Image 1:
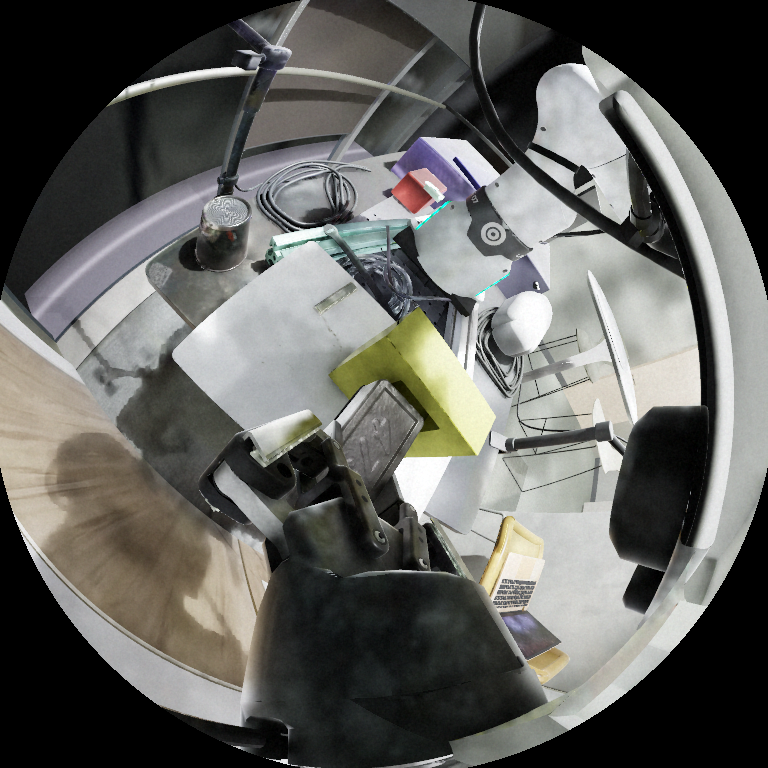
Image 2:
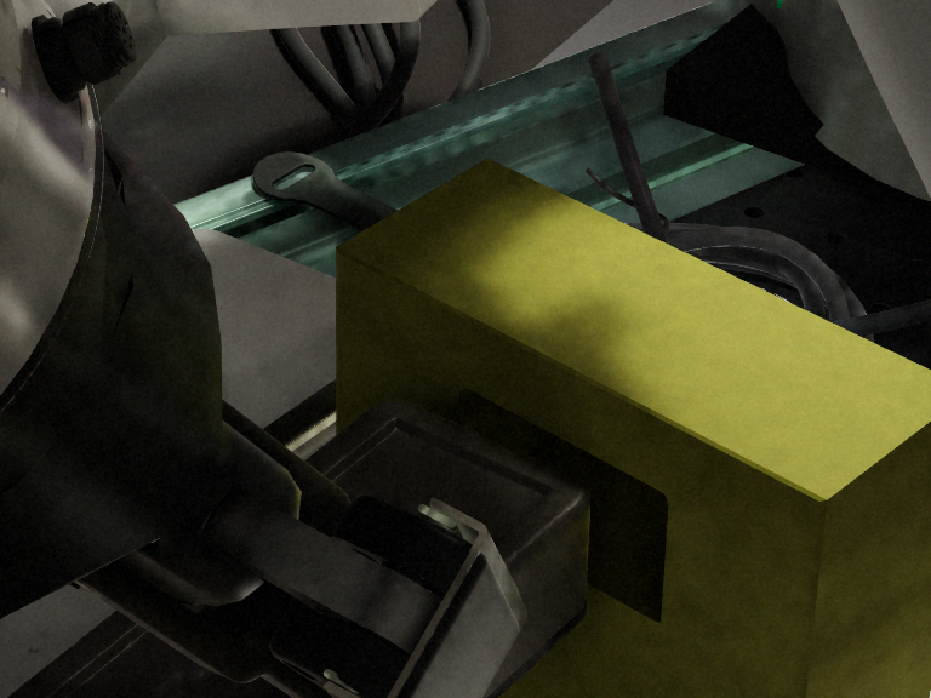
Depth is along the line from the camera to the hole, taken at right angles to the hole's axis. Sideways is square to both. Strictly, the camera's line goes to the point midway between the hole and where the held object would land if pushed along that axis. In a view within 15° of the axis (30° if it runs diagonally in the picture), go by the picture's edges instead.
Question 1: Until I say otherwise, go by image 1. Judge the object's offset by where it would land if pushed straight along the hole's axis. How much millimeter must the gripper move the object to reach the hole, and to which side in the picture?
12.4 mm to the right
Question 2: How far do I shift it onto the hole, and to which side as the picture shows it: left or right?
12.4 mm to the right
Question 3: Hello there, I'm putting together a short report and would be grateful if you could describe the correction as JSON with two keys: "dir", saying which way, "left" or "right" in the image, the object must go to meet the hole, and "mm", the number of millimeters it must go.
{"dir": "right", "mm": 12.4}
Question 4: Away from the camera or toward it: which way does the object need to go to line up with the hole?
away
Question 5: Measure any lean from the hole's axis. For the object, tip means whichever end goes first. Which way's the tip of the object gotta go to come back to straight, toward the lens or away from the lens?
Away
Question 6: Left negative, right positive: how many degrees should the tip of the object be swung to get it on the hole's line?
4°
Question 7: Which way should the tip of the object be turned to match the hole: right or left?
Right
